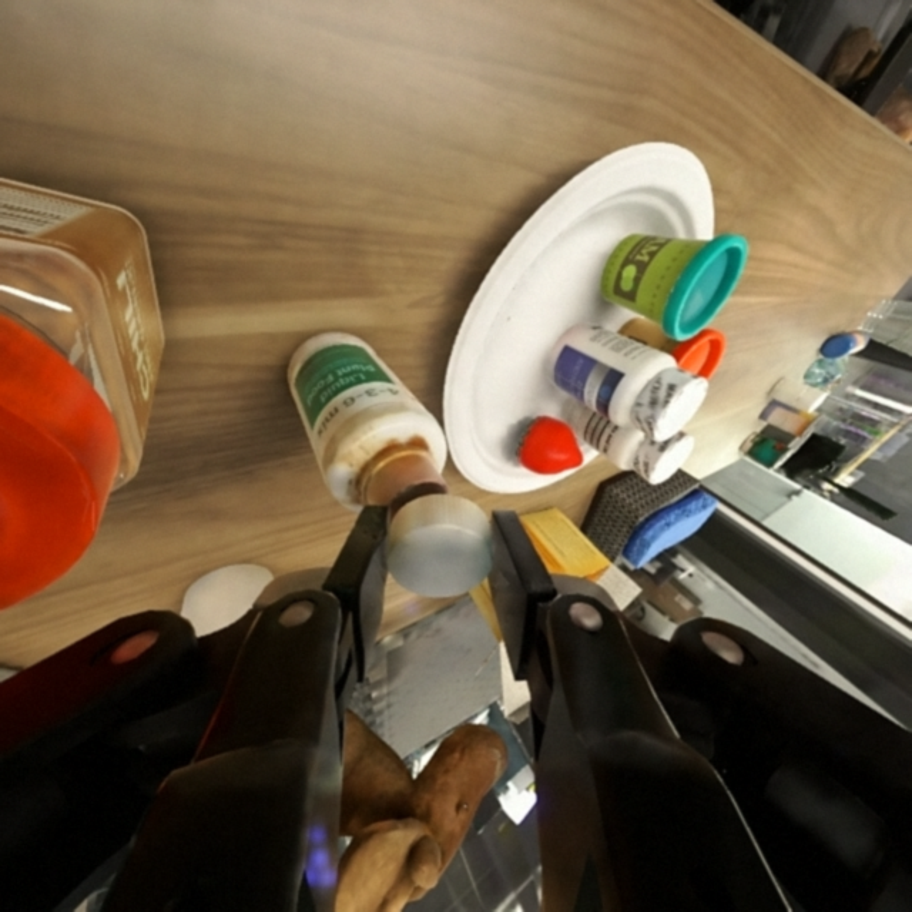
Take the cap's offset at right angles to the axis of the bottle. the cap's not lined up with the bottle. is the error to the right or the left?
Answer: to the right

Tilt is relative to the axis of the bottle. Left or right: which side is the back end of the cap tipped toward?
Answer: Left

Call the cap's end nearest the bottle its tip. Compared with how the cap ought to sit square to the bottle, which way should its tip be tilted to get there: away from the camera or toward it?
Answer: Toward it
